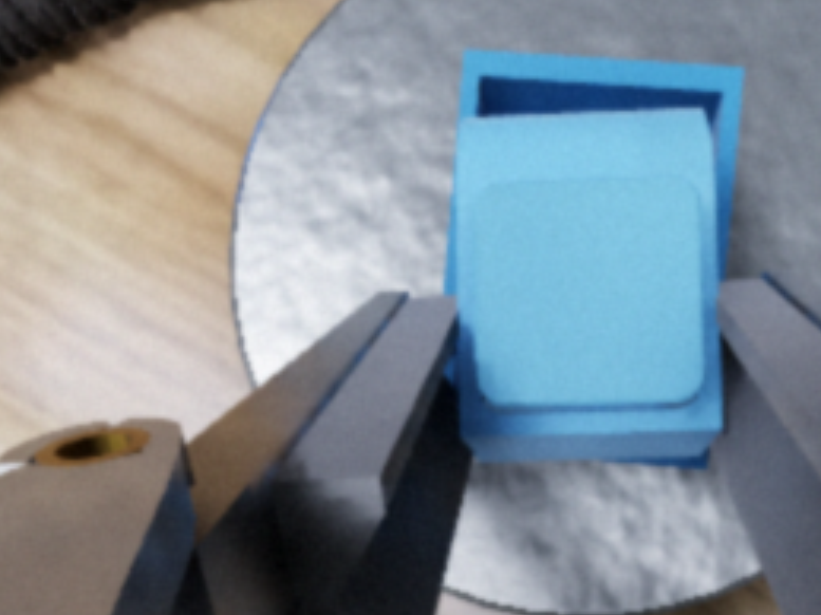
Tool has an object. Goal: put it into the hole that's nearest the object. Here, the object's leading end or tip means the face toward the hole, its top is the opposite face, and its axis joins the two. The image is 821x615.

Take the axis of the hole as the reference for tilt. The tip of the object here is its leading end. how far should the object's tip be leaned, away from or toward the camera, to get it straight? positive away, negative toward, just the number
+3°

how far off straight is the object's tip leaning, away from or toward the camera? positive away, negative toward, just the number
-3°

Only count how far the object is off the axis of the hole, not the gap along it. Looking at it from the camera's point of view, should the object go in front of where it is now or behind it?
behind

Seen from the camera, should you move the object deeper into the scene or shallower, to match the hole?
Deeper

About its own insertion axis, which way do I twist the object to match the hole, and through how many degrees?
Clockwise, through 6 degrees.

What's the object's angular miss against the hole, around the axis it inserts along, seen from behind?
6 degrees counterclockwise

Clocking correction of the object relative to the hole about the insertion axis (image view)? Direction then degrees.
CW 6 deg
